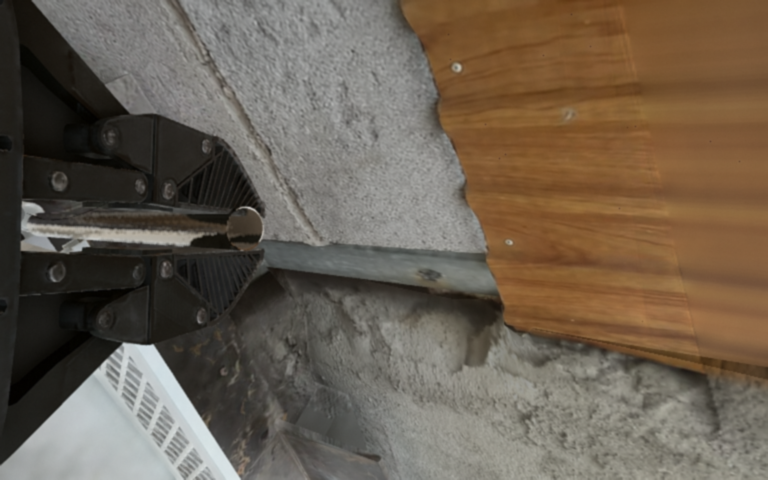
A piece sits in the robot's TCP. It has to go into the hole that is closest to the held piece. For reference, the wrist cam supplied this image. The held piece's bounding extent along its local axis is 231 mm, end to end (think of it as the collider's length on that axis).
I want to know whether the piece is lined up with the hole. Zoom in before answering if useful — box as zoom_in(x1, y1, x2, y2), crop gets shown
zoom_in(0, 150, 140, 290)
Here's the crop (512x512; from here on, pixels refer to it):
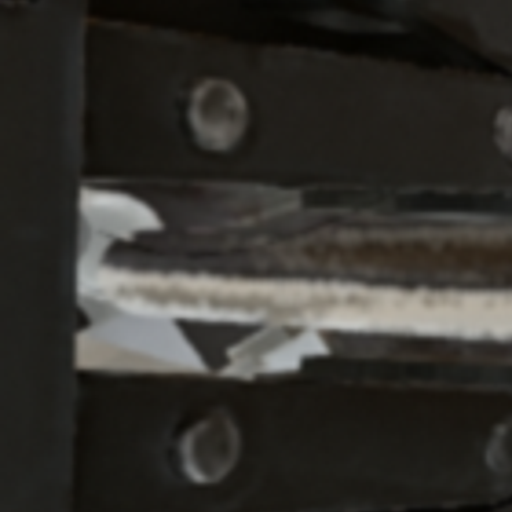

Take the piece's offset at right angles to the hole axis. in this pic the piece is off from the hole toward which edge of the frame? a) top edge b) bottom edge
b

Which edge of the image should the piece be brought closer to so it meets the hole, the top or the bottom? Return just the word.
top

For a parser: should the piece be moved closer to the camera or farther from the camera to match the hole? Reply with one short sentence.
It should be moved farther from the camera.

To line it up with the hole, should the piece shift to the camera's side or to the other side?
the other side

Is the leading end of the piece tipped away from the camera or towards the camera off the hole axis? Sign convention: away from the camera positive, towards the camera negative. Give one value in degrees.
9

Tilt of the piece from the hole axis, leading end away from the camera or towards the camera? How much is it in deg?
Away, 9 degrees

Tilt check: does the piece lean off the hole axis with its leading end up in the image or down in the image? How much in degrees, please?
Down, 3 degrees

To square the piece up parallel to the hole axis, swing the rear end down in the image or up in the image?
Down
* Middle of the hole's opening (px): (108, 245)
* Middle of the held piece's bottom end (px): (149, 272)
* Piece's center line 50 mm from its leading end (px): (245, 274)
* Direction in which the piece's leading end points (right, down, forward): [-0.76, -0.03, 0.65]
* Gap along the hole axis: 29.4 mm
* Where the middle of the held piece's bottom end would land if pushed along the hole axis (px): (74, 258)
